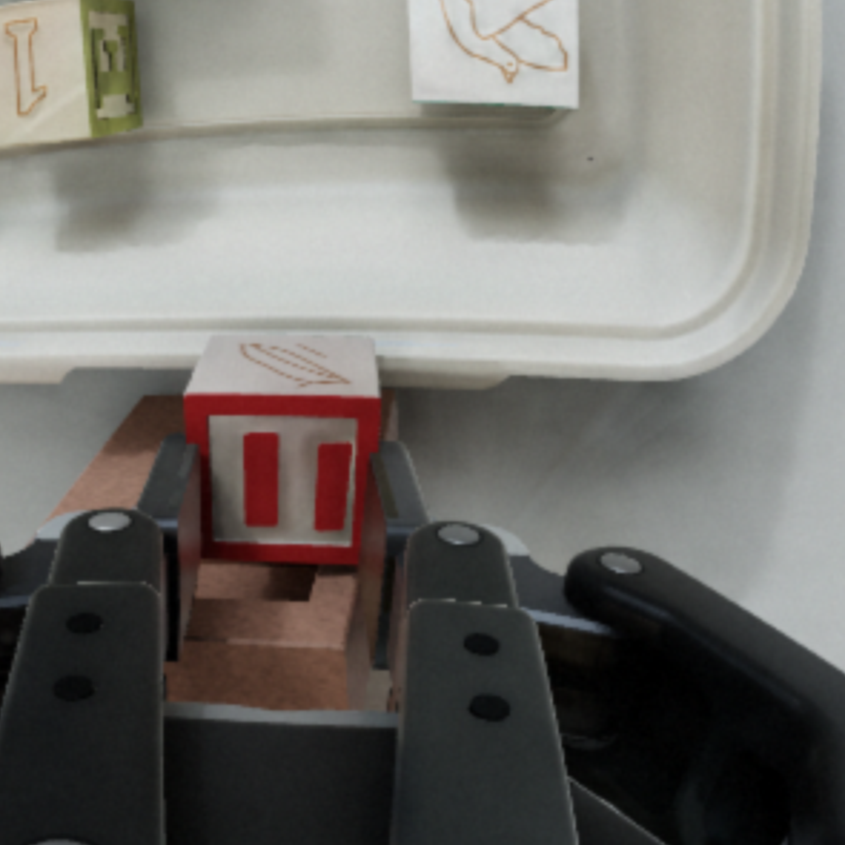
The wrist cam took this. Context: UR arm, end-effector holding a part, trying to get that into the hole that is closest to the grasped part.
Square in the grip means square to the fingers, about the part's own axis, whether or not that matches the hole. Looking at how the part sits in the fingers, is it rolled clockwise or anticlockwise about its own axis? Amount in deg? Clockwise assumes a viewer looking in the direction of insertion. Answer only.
clockwise, 3 degrees
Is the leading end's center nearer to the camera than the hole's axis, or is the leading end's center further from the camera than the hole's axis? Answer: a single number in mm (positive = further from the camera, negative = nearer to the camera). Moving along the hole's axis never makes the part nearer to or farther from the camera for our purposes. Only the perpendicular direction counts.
-0.8
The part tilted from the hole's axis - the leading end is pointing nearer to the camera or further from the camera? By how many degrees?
nearer, 1 degree
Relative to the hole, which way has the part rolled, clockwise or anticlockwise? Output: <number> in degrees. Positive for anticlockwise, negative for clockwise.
+8
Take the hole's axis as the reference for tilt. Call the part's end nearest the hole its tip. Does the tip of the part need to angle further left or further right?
Further right
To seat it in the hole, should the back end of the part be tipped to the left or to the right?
left
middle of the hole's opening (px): (231,540)
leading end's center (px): (287,517)
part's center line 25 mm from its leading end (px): (287,388)
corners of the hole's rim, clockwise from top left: (170,492), (338,493), (308,601), (111,593)
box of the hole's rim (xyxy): [111, 492, 338, 601]
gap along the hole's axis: 3.7 mm
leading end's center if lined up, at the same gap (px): (228,523)
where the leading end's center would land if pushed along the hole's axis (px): (289,535)
